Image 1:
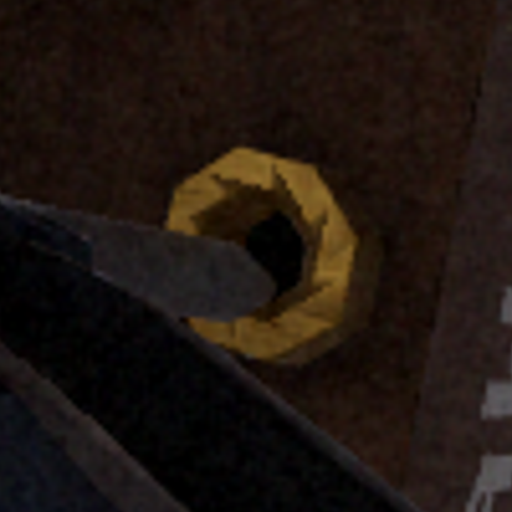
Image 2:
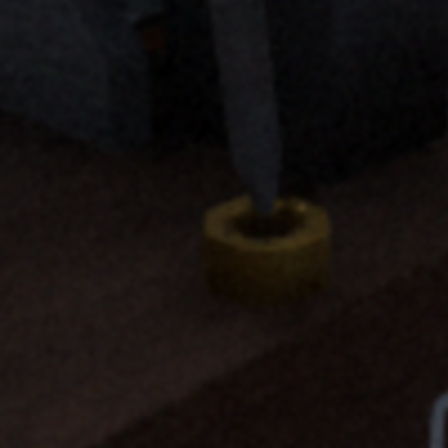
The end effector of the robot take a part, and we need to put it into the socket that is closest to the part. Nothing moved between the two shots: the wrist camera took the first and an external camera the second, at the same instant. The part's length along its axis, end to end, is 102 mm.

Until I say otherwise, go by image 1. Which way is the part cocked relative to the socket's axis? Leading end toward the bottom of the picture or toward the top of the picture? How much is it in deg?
Down, 1 degree
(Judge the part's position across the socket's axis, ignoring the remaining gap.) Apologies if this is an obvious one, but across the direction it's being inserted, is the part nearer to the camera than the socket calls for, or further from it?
nearer
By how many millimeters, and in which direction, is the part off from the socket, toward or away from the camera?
2 mm toward the camera
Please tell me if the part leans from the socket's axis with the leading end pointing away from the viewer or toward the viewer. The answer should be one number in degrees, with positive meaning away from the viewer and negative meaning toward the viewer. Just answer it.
-9
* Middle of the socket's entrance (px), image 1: [255, 252]
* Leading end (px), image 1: [264, 288]
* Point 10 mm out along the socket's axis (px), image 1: [215, 245]
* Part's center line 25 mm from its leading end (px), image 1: [106, 261]
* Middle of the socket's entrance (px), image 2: [266, 220]
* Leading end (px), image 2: [265, 212]
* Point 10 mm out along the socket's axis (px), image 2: [265, 146]
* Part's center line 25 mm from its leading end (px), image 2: [235, 5]
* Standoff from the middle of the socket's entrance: 3 mm
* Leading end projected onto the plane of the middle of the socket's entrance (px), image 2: [265, 231]
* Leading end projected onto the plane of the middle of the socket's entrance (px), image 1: [274, 289]
